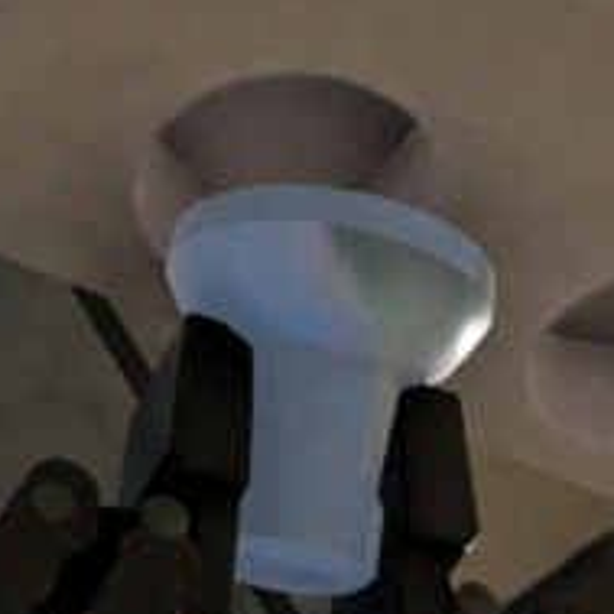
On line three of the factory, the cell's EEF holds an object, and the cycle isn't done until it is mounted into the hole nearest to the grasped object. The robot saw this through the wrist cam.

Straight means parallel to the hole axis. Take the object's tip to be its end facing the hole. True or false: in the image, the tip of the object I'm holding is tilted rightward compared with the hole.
True
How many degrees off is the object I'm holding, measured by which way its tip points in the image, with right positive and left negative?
12°
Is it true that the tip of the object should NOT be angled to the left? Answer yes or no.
no
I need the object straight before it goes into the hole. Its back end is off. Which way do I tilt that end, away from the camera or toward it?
Toward the camera.
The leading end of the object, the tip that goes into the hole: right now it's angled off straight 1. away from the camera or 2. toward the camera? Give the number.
2
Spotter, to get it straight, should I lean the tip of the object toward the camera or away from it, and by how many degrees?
Away from the camera, 19°
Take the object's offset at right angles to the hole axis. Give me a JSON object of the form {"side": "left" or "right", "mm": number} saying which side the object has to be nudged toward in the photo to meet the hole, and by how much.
{"side": "left", "mm": 4}
